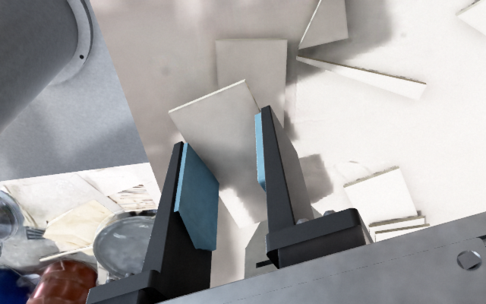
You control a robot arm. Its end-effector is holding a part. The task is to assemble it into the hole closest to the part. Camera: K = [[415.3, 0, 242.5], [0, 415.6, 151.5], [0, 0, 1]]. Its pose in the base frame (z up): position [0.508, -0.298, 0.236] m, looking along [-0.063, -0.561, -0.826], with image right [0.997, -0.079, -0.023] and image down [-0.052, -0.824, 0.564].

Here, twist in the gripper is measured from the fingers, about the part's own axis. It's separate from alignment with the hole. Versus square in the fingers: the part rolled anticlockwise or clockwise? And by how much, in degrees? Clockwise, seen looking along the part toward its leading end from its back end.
2 deg anticlockwise
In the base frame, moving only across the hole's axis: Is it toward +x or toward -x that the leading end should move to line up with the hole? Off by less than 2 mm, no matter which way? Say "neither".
neither
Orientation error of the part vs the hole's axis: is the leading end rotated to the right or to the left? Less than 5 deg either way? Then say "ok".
ok
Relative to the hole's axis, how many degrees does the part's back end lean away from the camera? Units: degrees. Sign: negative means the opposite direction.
2
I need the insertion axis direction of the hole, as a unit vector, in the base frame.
[0.34, -0.94, 0.00]
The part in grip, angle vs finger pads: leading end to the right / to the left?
left
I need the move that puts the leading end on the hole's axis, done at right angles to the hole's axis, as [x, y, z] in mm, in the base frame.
[-1.1, -0.4, 4.9]
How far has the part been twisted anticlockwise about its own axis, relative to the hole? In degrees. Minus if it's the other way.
0
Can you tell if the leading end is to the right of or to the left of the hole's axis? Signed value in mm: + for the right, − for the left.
2.7
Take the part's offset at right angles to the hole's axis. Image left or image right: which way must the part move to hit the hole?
Image left
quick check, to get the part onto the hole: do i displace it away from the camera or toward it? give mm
toward the camera, 4.3 mm
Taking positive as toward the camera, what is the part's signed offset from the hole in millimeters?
-4.3 mm
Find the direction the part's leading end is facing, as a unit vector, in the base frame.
[0.35, -0.94, 0.03]
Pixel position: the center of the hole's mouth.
[288, 256]
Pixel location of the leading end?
[272, 216]
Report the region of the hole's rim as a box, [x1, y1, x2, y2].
[256, 245, 323, 268]
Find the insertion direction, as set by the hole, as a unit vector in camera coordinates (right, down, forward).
[0.41, 0.76, 0.51]
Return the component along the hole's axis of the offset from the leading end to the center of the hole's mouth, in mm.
25.3
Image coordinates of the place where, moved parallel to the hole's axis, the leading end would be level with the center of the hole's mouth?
[290, 249]
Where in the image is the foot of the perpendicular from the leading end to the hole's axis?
[270, 224]
